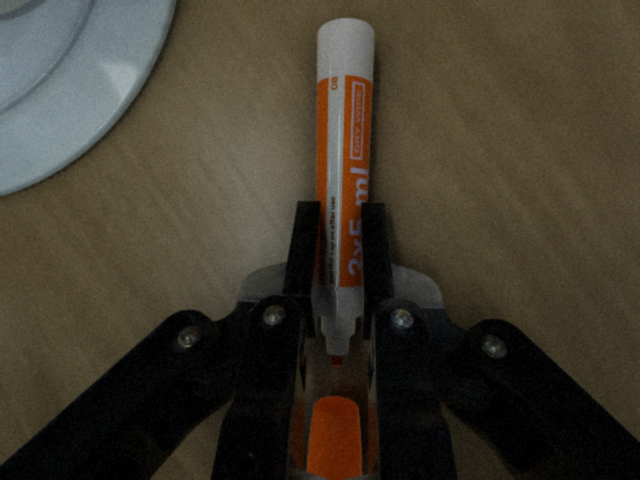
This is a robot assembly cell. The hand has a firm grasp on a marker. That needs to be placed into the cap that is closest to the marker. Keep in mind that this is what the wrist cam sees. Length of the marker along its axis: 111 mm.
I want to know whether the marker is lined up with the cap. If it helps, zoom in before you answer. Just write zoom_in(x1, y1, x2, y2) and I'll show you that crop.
zoom_in(230, 240, 430, 440)
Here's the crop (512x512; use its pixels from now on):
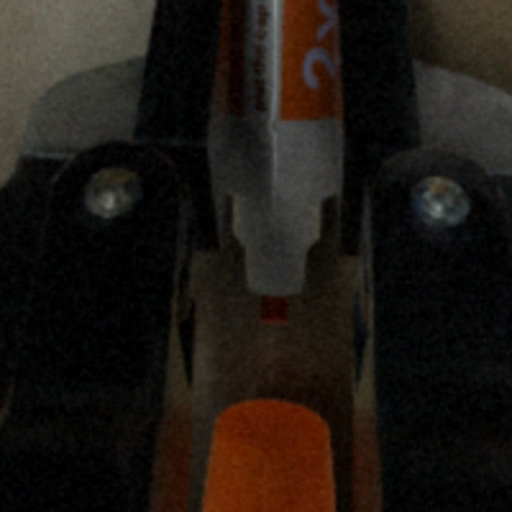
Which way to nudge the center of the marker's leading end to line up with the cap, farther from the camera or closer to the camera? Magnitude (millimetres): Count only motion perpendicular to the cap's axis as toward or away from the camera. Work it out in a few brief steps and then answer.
Leading end at (273, 327), cap at (272, 424)
Gap along the axis ≈ 12.1 mm
Pushed straight in, it lands at (270, 417)
Its miss has a component of 6.5 px farther from the camera
Scale that way ≈ 3.59 px/mm
Offset = 6.5 / 3.59 = 1.8 mm
Final answer: 1.8 mm closer
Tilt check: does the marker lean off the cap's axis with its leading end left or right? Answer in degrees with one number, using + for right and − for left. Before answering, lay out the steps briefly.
Leading end at (273, 327)
30 mm back along its center line: (279, 103)
If it were straight, that would be at (282, 102)
The difference has a component of 2.7 px left
At about 7.58 px/mm, that's 2.7 / 7.58 = 0.4 mm
Its rear end leans asin(0.4 / 30) = 1° that way, so its leading end points right
Final answer: 1
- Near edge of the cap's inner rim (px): (271, 449)
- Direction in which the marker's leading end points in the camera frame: [-0.02, 1.00, 0.05]
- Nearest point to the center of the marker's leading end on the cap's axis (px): (275, 332)
